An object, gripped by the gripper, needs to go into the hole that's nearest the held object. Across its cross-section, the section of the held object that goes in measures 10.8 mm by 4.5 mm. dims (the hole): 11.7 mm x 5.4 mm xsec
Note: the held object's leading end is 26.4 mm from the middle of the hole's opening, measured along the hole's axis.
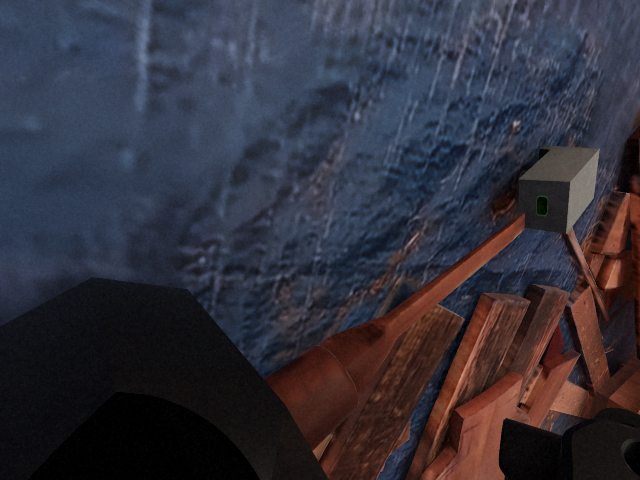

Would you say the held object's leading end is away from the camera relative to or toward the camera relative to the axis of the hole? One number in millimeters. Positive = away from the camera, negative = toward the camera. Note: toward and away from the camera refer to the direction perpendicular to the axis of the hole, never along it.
-3.2
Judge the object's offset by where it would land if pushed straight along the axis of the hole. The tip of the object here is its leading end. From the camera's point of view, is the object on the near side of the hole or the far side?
The near side.
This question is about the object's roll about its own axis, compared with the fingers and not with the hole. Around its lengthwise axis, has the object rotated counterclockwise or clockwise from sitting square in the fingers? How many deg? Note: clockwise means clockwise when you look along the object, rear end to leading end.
0°
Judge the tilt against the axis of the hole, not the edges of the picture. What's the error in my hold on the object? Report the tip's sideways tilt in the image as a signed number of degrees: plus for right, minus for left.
7°
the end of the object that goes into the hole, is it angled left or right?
right
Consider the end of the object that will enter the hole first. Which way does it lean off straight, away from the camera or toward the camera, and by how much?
Toward the camera, 5°
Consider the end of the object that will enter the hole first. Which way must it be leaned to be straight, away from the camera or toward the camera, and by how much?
Away from the camera, 5°
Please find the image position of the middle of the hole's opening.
(542, 205)
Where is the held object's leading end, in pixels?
(524, 221)
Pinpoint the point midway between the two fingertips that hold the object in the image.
(164, 451)
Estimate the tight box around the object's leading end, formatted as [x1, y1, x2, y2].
[522, 212, 525, 229]
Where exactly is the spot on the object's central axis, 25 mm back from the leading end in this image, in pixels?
(496, 242)
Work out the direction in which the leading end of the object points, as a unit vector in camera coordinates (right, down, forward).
[0.81, -0.46, 0.36]
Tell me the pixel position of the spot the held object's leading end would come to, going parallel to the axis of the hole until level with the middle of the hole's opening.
(542, 200)
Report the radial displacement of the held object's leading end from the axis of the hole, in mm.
3.5
